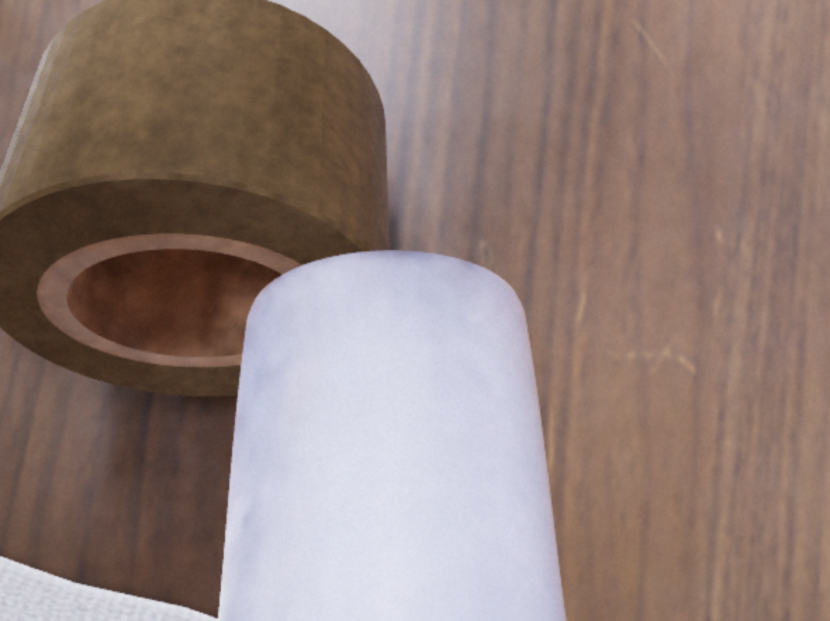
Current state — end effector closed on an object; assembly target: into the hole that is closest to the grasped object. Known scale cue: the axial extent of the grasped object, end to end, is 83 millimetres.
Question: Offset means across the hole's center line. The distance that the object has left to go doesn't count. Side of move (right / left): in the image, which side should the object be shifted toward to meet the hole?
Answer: Left
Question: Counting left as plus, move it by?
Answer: 27 mm
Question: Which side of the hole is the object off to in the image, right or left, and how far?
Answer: Right, 27 mm
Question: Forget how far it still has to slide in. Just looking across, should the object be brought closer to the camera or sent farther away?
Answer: farther away
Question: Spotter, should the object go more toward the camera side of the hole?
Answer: No
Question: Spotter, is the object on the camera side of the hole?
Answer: Yes
